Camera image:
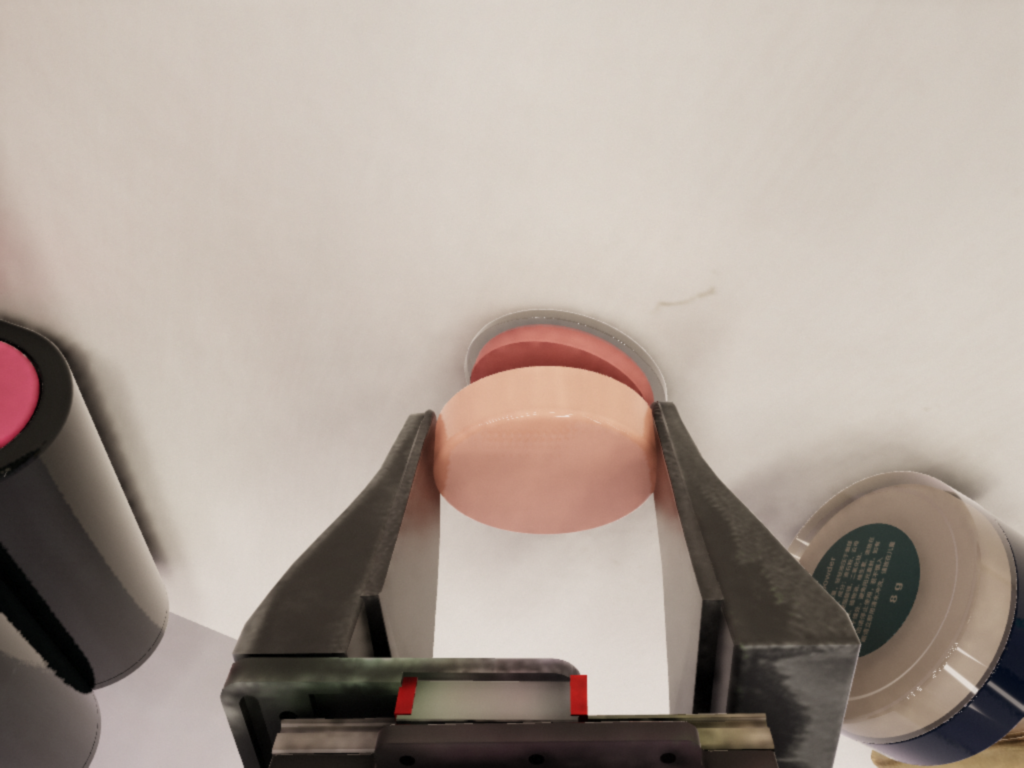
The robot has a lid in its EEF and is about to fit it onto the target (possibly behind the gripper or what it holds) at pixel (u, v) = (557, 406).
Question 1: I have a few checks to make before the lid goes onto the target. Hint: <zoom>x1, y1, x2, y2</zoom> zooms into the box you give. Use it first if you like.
<zoom>370, 230, 740, 600</zoom>
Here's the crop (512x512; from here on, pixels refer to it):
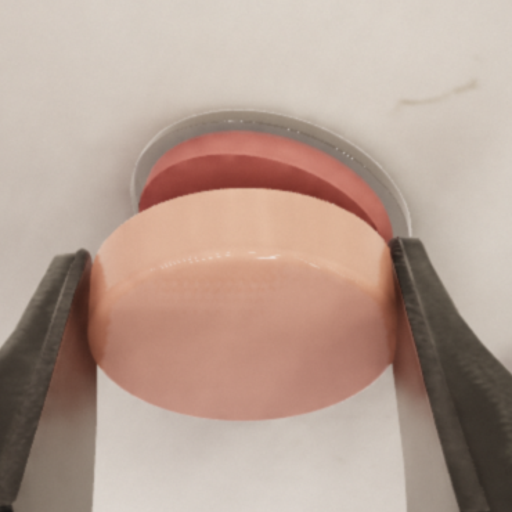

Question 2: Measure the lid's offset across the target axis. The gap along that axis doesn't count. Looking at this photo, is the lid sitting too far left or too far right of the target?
It's sitting too far left.

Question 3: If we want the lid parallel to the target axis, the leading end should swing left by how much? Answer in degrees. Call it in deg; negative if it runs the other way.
-15
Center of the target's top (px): (259, 244)
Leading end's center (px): (243, 285)
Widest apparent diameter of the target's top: 259 px
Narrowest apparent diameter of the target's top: 156 px
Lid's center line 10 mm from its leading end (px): (243, 331)
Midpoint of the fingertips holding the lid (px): (244, 307)
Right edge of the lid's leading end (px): (390, 299)
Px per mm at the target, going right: 5.3
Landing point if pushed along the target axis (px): (256, 245)
